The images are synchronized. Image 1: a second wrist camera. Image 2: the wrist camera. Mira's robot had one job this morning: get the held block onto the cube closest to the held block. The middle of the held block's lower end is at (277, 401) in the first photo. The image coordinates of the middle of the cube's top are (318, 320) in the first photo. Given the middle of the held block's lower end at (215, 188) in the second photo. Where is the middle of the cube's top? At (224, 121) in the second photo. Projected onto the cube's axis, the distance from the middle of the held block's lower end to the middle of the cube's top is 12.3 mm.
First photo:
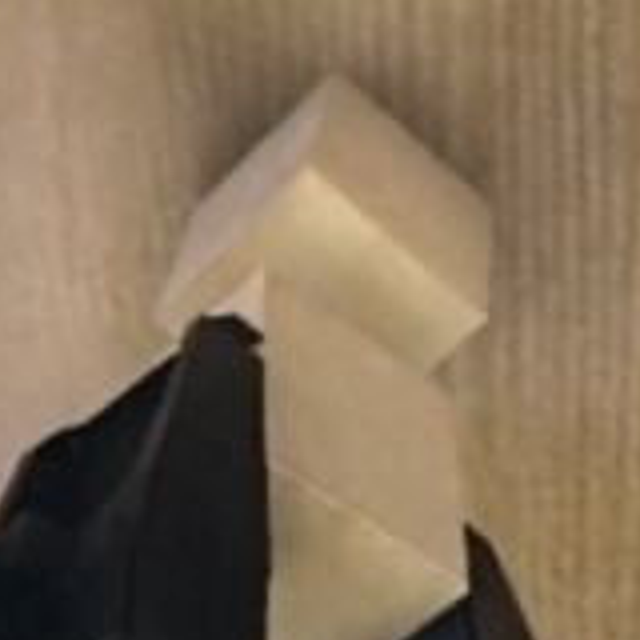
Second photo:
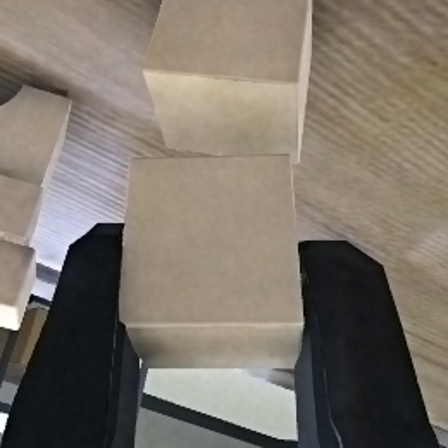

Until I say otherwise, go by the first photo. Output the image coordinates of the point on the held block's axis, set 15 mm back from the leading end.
(274, 496)
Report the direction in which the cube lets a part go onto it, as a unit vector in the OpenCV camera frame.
[0.05, -0.42, 0.91]
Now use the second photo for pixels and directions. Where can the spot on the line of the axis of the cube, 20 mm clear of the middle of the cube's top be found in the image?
(206, 214)
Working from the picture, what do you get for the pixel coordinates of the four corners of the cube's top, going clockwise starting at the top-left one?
(139, 71), (299, 84), (299, 165), (165, 150)
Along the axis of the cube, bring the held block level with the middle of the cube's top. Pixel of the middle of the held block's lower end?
(225, 134)
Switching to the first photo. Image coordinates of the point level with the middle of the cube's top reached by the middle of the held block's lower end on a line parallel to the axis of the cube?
(290, 343)
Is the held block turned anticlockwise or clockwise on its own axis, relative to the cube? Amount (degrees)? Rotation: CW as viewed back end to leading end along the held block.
1.0° clockwise
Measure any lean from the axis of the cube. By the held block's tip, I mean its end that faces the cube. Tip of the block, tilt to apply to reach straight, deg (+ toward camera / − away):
-5.7°
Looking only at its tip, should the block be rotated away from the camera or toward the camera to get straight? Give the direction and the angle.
Away from the camera, 5.7°
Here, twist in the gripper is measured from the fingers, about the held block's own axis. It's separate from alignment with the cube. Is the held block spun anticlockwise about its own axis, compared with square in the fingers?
Yes
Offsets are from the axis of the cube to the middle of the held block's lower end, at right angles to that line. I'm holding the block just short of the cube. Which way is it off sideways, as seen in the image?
Left.
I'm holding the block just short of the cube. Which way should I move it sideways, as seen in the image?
Right.
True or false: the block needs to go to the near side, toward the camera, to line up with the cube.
True
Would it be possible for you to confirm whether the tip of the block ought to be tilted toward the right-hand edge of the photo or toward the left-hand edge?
It ought to be tilted toward the right-hand edge.
